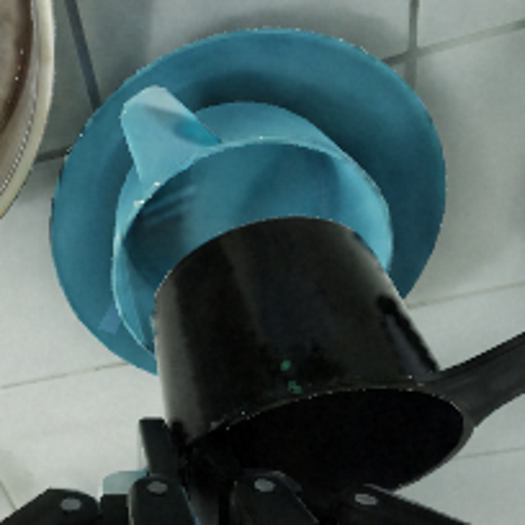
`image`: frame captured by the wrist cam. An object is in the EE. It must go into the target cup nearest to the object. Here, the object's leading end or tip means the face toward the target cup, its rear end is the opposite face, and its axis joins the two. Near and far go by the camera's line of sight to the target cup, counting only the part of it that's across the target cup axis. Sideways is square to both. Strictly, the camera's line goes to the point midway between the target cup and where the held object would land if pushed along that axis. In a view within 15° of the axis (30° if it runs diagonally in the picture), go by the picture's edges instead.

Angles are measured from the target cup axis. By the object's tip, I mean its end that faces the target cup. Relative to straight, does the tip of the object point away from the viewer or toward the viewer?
toward
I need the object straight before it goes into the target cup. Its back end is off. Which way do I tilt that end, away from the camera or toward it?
Toward the camera.
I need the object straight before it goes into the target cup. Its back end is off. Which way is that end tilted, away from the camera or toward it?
Away from the camera.
